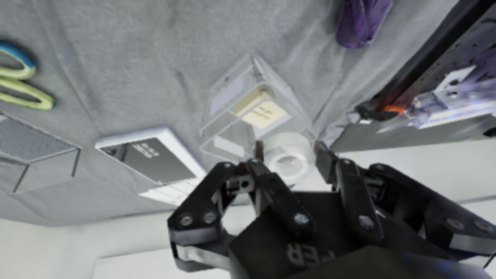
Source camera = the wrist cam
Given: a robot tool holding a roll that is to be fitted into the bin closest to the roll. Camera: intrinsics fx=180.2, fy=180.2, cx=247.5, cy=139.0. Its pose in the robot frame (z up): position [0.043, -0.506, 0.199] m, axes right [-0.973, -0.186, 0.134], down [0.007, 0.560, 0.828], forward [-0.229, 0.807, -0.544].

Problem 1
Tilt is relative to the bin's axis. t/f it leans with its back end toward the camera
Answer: true
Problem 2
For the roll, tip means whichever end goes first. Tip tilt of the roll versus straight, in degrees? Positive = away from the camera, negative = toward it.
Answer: +21°
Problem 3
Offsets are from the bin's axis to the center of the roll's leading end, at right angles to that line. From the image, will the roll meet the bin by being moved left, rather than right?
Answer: Yes
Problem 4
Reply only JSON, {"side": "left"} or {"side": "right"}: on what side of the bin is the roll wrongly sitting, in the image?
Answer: {"side": "right"}
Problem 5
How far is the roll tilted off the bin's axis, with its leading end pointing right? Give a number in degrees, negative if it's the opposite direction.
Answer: 3
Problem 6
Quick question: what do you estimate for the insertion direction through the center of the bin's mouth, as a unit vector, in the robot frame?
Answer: [0.00, 0.00, -1.00]
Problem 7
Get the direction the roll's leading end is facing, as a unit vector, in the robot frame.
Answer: [-0.20, 0.31, -0.93]
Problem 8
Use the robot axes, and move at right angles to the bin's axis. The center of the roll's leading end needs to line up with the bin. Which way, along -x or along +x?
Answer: +x
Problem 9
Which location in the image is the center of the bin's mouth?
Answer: (260, 143)
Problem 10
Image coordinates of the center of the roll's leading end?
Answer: (285, 153)
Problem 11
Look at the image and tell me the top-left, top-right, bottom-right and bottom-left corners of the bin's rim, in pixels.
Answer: (198, 149), (268, 98), (318, 138), (255, 168)
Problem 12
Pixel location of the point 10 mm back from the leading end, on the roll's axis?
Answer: (286, 160)
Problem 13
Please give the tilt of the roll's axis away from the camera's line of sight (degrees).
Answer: 42
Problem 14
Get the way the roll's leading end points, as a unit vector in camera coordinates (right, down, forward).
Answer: [0.01, -0.60, 0.80]
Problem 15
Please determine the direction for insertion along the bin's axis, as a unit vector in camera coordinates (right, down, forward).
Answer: [-0.13, -0.83, 0.54]
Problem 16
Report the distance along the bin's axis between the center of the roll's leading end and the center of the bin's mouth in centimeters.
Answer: 1.89 cm
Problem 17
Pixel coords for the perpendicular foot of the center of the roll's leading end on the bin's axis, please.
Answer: (263, 158)
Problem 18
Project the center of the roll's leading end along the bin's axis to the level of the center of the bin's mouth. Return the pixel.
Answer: (280, 138)
